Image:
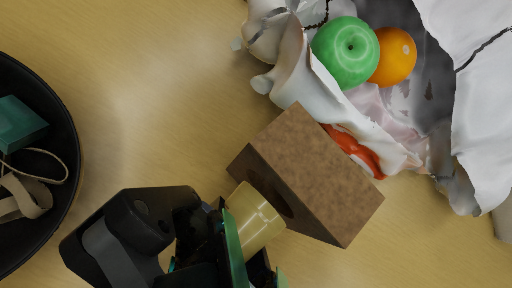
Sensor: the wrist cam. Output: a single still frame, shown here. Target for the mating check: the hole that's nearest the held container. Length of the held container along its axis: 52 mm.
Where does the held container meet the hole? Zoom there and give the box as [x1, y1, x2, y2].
[220, 130, 330, 240]
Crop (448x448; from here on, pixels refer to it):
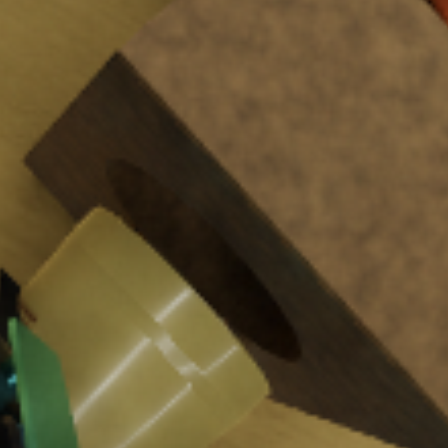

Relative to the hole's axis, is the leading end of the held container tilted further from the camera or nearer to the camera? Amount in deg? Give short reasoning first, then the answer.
If it were straight, the held container would be seen about 81° from end-on
It's seen about 84° from end-on
Its back end leans 84 - 81 = 3° further from the camera, so its leading end points nearer to the camera
Final answer: nearer, 3°

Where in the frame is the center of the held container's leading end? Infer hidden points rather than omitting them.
(180, 297)

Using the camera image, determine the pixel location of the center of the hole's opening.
(197, 259)

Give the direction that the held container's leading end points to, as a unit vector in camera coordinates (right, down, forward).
[0.72, -0.65, 0.24]

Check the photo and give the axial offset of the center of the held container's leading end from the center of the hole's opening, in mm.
8.0 mm

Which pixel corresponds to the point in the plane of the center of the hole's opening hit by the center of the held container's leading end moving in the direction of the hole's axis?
(210, 267)

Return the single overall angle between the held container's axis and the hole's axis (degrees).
3°
